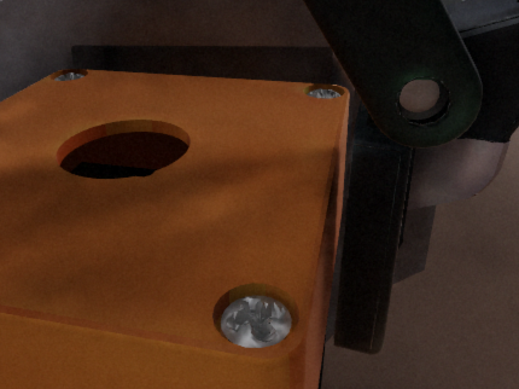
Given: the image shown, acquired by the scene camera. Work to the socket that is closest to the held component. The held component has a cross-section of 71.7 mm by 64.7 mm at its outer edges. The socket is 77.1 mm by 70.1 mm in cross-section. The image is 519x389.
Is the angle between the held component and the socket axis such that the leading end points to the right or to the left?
Right
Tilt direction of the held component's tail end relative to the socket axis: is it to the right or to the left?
Left
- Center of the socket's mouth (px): (218, 165)
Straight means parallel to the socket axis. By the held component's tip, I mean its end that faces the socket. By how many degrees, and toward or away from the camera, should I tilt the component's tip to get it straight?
6 degrees, away from the camera.
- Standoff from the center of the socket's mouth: 16.1 mm
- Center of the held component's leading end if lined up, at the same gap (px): (217, 190)
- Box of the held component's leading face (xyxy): [65, 66, 347, 300]
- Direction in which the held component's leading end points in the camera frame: [0.22, -0.46, 0.86]
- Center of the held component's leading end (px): (206, 190)
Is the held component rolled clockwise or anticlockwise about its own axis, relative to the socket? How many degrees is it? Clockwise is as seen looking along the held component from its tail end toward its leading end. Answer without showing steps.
Anticlockwise, 1°
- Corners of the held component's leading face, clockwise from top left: (65, 66), (347, 83), (331, 300), (105, 266)
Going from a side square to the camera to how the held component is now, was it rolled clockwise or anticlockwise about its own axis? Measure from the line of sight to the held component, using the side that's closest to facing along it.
Anticlockwise
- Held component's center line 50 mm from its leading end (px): (119, 335)
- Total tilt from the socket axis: 16°
